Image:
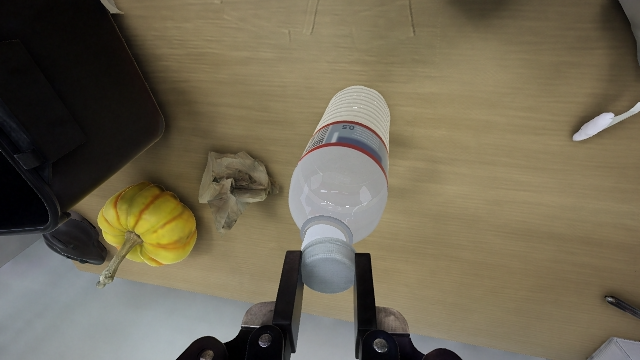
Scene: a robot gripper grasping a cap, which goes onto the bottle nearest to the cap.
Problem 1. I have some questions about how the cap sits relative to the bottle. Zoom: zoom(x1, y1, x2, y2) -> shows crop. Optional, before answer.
zoom(280, 200, 380, 300)
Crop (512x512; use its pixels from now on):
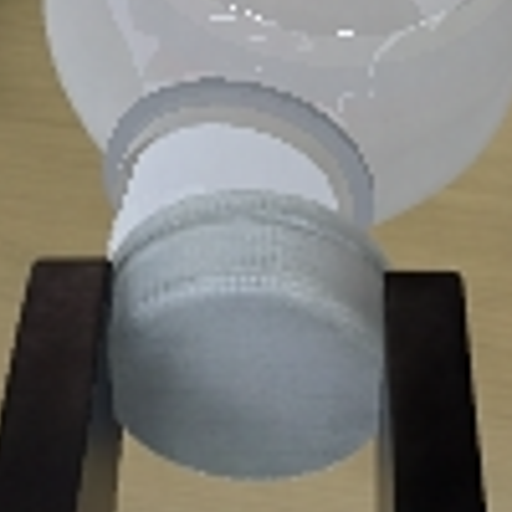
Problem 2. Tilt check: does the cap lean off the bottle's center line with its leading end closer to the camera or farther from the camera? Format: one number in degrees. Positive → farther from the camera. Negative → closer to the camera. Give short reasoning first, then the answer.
Leading end at [252, 295]
10 mm back along its center line: [247, 379]
If it were straight, that would be at [232, 379]
The difference has a component of 3.0 px closer to the camera
At about 7.05 px/mm, that's 3.0 / 7.05 = 0.4 mm
Its back end leans asin(0.4 / 10) = 2° that way, so its leading end points farther from the camera
Answer: 2
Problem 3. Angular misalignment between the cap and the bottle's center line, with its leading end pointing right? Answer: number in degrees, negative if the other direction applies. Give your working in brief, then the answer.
Leading end at [252, 295]
10 mm back along its center line: [247, 379]
If it were straight, that would be at [232, 379]
The difference has a component of 14.0 px right
At about 11.06 px/mm, that's 14.0 / 11.06 = 1.3 mm
Its back end leans asin(1.3 / 10) = 7° that way, so its leading end points left
Answer: -7
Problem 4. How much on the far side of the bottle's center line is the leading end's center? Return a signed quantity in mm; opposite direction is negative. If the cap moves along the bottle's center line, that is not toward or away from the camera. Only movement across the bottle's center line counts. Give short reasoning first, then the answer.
Leading end at [252, 295], bottle at [215, 268]
Gap along the axis ≈ 4.8 mm
Pushed straight on, it lands at [260, 258]
Its miss has a component of 21.0 px closer to the camera
Scale that way ≈ 6.87 px/mm
Offset = 21.0 / 6.87 = 3.1 mm
Answer: -3.1
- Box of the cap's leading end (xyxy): [106, 188, 398, 392]
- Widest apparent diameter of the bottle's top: 221 px
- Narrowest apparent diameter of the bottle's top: 149 px
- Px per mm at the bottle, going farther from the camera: 6.8
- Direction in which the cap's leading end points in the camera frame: [0.07, -0.54, 0.84]
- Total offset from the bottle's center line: 5.1 mm
